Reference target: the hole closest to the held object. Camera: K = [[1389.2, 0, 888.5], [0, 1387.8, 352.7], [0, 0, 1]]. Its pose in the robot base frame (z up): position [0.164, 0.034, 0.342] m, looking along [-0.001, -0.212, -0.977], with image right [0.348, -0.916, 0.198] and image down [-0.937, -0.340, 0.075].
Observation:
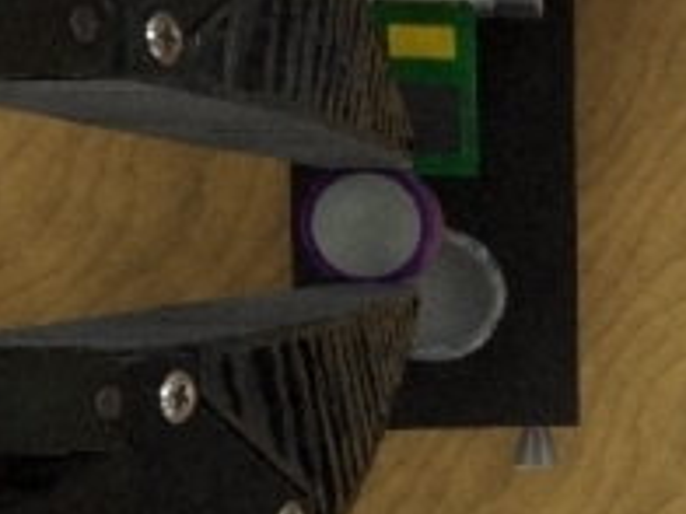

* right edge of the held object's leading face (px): [444, 226]
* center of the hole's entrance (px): [433, 294]

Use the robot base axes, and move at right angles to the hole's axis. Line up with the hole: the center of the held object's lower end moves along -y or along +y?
-y
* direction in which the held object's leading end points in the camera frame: [-0.16, -0.08, 0.98]
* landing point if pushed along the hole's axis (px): [409, 228]

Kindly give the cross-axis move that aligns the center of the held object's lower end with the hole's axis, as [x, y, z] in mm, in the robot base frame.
[-9.1, -7.3, 0.0]
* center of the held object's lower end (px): [381, 226]

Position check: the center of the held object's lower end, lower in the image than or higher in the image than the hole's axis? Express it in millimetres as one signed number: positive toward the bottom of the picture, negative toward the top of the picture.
-11.1

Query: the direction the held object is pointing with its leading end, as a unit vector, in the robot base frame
[0.02, -0.04, -1.00]
